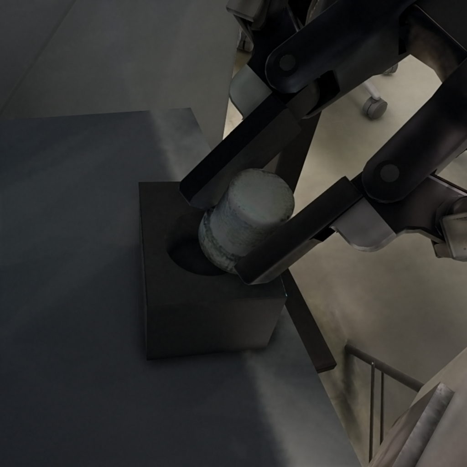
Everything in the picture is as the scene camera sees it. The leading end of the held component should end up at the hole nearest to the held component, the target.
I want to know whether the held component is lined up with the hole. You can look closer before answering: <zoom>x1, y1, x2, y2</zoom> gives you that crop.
<zoom>130, 120, 380, 370</zoom>
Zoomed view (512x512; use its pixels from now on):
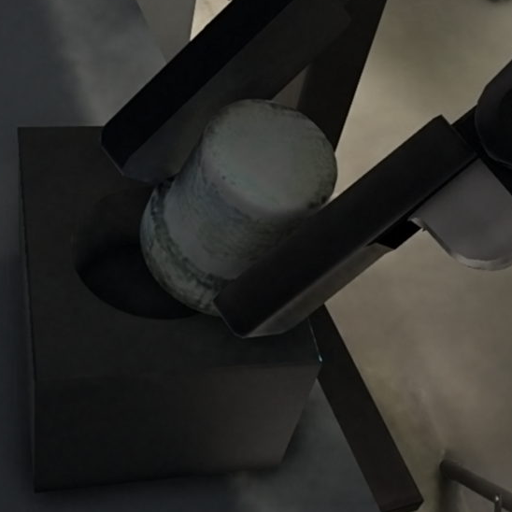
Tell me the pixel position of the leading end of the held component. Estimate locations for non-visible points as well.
x=217, y=245
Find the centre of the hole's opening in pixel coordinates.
x=158, y=248
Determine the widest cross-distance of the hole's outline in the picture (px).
173
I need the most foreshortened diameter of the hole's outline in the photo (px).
131
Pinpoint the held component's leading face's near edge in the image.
x=204, y=314
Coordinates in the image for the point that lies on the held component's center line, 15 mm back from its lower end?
x=249, y=192
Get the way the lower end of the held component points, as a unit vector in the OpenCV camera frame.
[-0.30, 0.52, 0.80]
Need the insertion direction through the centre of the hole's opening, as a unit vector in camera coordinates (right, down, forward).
[-0.15, 0.66, 0.74]
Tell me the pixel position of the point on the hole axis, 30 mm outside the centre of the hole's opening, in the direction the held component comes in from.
x=180, y=108
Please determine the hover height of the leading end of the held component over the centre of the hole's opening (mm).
5
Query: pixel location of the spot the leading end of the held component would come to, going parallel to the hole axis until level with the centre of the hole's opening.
x=212, y=266
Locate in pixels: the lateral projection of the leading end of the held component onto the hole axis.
x=161, y=227
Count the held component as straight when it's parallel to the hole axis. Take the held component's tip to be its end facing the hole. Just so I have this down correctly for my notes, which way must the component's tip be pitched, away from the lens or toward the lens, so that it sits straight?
Toward
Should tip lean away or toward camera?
toward
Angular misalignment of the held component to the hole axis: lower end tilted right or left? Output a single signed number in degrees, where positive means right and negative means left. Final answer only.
-10
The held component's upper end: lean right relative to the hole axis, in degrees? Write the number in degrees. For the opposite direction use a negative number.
10
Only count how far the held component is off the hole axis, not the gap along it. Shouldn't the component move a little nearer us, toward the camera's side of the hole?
No
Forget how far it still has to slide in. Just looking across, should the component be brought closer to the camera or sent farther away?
farther away
